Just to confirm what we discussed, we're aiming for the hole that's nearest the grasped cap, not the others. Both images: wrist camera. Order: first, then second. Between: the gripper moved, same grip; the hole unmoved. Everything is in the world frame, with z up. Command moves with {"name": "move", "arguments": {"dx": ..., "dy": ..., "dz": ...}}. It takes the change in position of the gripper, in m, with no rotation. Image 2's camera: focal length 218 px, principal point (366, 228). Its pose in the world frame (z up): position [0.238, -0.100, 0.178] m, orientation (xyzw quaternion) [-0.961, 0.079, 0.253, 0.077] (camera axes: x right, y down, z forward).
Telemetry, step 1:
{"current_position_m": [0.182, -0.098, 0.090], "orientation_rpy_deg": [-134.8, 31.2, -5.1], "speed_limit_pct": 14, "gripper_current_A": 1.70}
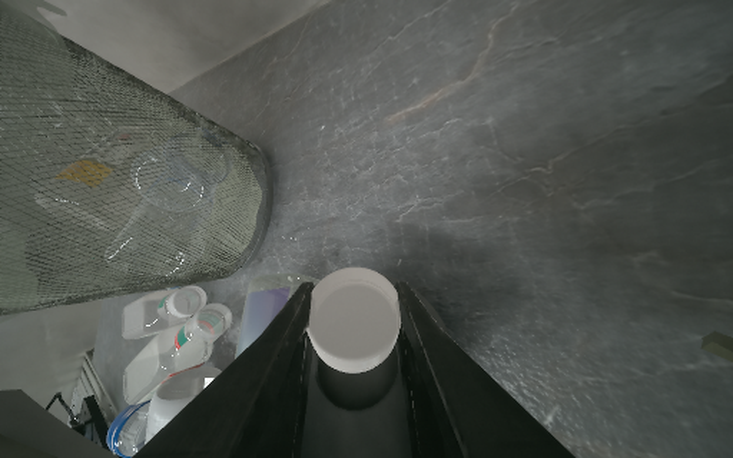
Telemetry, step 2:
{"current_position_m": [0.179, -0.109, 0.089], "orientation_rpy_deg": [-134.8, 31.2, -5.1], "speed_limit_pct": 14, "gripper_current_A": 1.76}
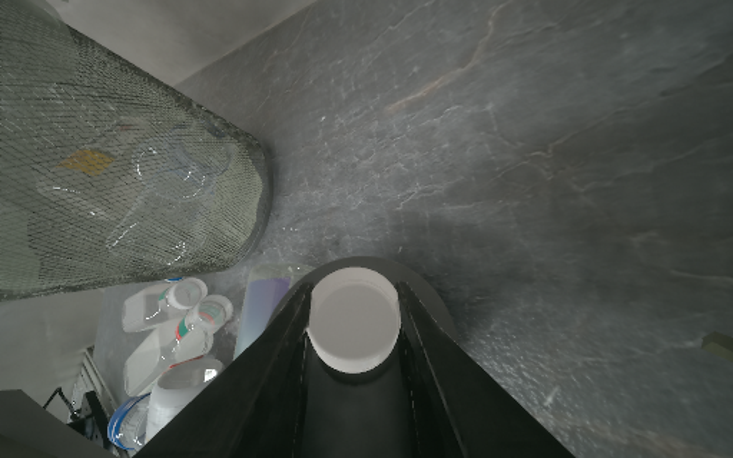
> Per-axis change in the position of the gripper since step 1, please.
[-0.003, -0.011, -0.001]
